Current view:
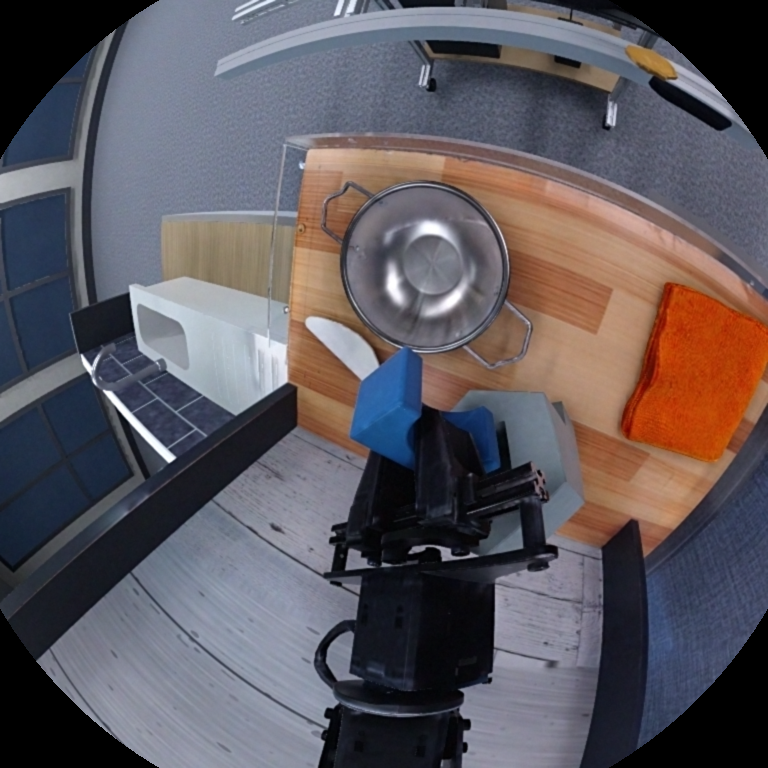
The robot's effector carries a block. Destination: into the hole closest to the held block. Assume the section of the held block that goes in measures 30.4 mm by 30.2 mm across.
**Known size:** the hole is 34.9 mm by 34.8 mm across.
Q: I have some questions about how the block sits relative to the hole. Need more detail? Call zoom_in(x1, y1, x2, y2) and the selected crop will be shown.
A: zoom_in(280, 320, 520, 560)
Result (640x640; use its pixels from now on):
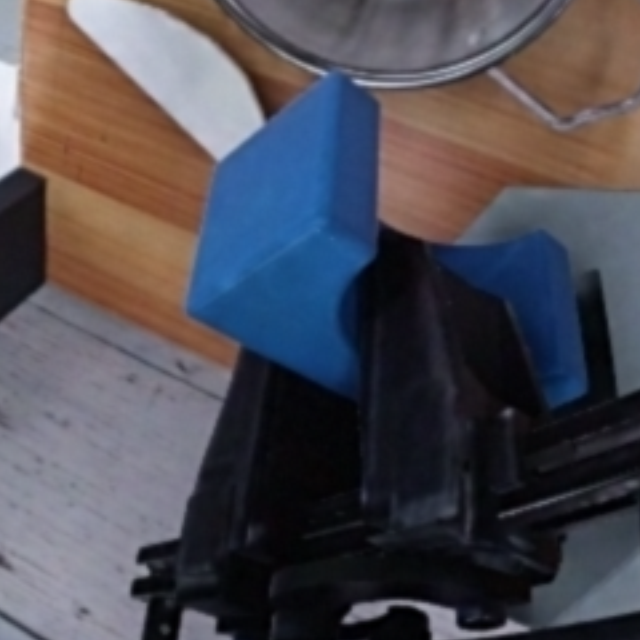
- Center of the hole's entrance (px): (527, 380)
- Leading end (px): (511, 350)
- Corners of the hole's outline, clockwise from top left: (446, 329), (598, 266), (625, 441), (450, 491)
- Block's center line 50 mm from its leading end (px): (309, 217)
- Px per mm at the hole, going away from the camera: 4.3
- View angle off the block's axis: 43.7°
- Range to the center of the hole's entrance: 15.2 cm
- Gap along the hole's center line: 5 mm
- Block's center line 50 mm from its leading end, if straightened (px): (327, 217)
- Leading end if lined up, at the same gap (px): (512, 369)

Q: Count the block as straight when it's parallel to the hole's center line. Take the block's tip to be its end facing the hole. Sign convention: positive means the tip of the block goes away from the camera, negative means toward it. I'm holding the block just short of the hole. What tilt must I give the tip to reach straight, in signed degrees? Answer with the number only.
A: 4.5

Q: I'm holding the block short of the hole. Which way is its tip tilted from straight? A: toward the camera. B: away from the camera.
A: A

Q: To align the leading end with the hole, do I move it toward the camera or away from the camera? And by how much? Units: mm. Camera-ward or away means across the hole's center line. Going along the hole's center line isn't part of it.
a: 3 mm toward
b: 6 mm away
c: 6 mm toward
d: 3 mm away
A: a
